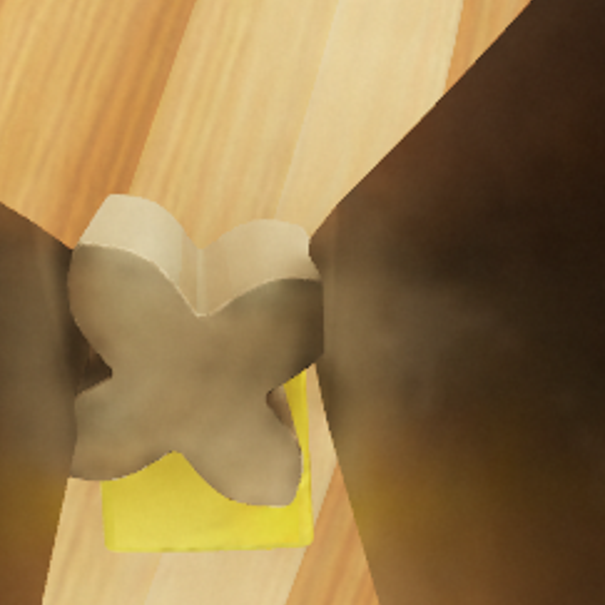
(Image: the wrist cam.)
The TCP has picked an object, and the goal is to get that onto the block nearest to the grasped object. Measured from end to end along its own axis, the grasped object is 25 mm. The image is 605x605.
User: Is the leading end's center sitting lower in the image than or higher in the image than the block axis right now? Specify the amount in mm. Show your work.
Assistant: Leading end at [189, 303], block at [201, 452]
Gap along the axis ≈ 9.2 mm
Pushed straight on, it lands at [195, 303]
Its miss has a component of 148.4 px toward the top of the picture
Scale that way ≈ 7.38 px/mm
Offset = 148.4 / 7.38 = 20.1 mm
Answer: higher, 20.1 mm
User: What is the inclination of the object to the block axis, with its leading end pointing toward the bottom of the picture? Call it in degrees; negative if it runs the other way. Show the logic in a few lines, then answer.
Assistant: Leading end at [189, 303]
20 mm back along its center line: [189, 366]
If it were straight, that would be at [172, 301]
The difference has a component of 65.6 px toward the bottom of the picture
At about 10.3 px/mm, that's 65.6 / 10.3 = 6.4 mm
Its back end leans asin(6.4 / 20) = 19° that way, so its leading end points toward the top of the picture
Answer: -19
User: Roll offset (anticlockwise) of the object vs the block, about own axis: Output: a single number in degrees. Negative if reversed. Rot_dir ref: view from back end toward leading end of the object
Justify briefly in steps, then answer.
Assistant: Across its leading end, its midline runs from [90, 285] to [288, 318]
Matched to the block, that would run from [89, 307] to [290, 296]
So it's rolled about 13° clockwise
Answer: -13
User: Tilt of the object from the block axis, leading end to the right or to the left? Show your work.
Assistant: Leading end at [189, 303]
20 mm back along its center line: [189, 366]
If it were straight, that would be at [172, 301]
The difference has a component of 16.2 px to the right
At about 10.44 px/mm, that's 16.2 / 10.44 = 1.6 mm
Its back end leans asin(1.6 / 20) = 5° that way, so its leading end points to the left
Answer: left
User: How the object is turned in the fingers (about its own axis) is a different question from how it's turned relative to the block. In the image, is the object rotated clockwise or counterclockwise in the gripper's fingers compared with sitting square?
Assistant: clockwise
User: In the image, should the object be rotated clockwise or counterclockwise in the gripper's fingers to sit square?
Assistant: counterclockwise
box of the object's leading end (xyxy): [77, 190, 307, 404]
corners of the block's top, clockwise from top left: [91, 347], [302, 338], [313, 548], [103, 554]
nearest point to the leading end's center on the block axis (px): [196, 465]
